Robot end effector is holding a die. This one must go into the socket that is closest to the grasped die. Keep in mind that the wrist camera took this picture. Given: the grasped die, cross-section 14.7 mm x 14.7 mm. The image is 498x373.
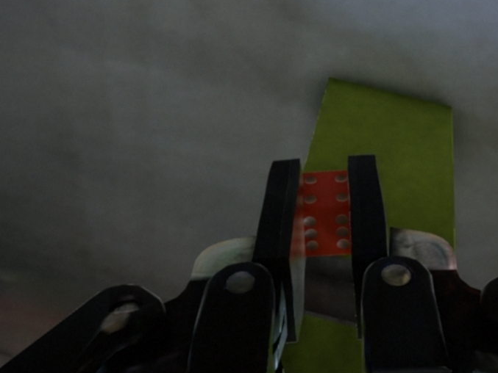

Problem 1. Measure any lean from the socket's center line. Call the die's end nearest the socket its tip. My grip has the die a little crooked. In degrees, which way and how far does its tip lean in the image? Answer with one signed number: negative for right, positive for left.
-15.8°
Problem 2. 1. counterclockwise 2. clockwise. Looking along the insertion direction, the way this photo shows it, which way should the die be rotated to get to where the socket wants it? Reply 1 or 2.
2
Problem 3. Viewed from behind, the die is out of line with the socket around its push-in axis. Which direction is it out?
Counterclockwise
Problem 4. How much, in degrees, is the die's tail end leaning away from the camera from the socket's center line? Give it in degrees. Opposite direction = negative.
6.0
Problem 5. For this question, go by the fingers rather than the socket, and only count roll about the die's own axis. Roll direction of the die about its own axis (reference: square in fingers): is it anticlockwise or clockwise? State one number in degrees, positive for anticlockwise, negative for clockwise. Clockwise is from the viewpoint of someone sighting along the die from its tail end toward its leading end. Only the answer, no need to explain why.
1.2
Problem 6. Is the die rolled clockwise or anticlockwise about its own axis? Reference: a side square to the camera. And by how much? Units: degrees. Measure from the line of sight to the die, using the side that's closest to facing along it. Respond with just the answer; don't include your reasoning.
2.4° clockwise
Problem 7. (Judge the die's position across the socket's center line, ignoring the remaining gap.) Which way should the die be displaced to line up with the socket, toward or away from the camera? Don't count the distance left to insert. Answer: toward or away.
toward
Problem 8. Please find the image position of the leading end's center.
[328, 235]
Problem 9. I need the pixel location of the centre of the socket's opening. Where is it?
[334, 286]
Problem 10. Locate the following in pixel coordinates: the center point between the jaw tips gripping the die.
[326, 190]
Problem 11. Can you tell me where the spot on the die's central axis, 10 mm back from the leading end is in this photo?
[325, 203]
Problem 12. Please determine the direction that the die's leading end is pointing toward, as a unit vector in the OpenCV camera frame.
[0.07, 0.86, 0.50]
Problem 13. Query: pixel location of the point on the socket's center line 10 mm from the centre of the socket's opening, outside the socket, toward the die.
[341, 263]
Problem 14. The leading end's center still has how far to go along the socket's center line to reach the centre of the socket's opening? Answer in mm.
15.2 mm
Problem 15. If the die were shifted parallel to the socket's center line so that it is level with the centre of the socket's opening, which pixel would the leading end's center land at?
[318, 271]
